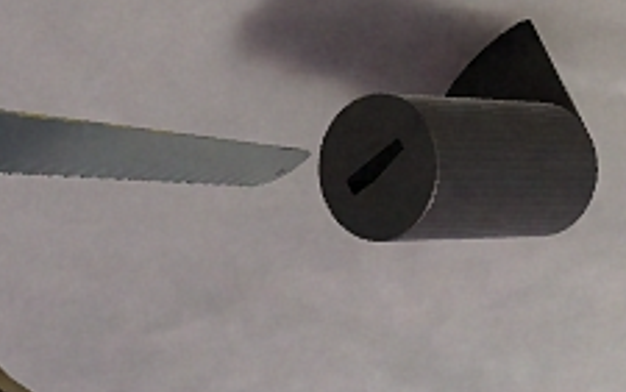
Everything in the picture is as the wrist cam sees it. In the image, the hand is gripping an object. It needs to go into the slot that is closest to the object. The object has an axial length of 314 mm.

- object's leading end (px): (290, 169)
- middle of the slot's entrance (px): (376, 167)
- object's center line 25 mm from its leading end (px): (246, 165)
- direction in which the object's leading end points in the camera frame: [0.35, -0.01, 0.94]
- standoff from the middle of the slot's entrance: 29.0 mm
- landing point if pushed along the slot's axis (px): (388, 170)
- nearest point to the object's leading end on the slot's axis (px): (278, 166)
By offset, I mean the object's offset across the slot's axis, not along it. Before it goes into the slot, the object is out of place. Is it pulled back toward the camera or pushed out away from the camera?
Pulled back
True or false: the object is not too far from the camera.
True
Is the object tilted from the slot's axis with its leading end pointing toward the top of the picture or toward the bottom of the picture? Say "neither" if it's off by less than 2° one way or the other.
neither
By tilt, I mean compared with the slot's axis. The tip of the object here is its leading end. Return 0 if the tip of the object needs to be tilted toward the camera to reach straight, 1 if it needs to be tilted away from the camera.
0
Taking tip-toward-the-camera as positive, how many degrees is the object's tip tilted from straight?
-22 degrees
